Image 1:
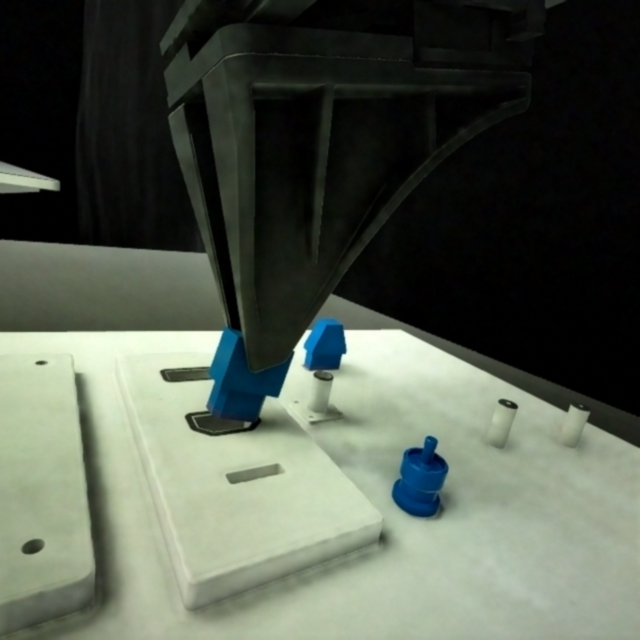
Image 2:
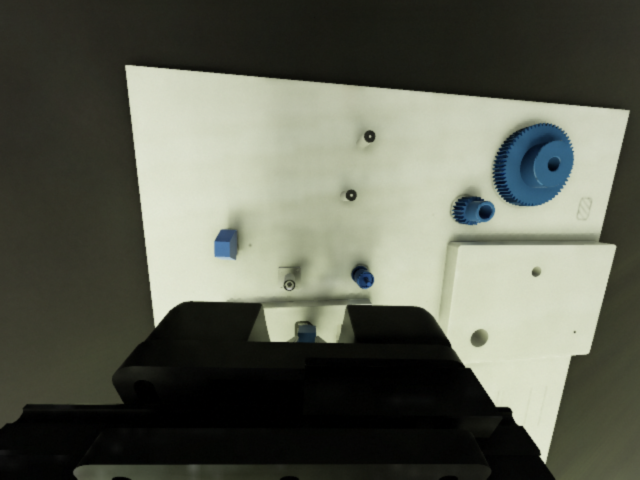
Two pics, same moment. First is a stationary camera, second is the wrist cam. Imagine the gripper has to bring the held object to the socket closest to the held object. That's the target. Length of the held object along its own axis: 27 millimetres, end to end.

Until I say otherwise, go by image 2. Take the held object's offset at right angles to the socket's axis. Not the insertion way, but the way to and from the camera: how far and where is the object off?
1.3 mm too close to the camera

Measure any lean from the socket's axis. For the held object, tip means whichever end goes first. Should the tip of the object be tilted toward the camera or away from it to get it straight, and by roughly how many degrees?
Toward the camera, 15°

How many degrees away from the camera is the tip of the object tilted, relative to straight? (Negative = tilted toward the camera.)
15°

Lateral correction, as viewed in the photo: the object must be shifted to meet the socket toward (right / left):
Left

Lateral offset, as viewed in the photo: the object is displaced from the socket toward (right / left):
Right

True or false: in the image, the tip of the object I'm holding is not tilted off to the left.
True

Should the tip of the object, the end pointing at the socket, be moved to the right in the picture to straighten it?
No
